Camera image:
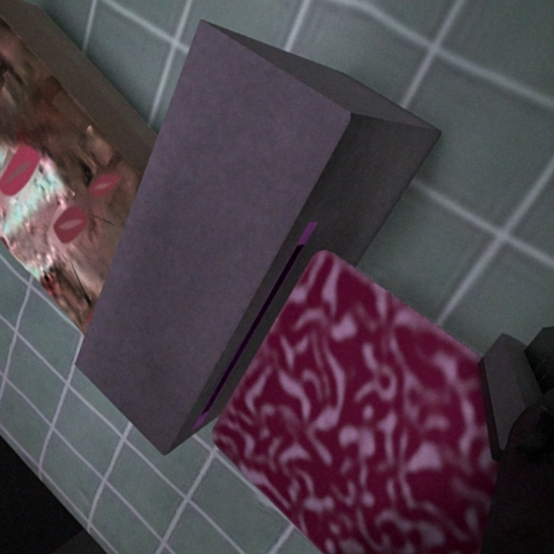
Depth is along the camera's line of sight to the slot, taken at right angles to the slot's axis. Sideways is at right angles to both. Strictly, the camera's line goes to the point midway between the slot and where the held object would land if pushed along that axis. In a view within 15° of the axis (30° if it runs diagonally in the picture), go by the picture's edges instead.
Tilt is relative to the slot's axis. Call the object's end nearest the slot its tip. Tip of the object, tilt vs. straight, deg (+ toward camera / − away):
-6°
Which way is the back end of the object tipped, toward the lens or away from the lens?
Toward the lens
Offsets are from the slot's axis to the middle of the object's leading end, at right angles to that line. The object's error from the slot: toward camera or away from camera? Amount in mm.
Toward camera, 9 mm.
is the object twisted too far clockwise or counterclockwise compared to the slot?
clockwise
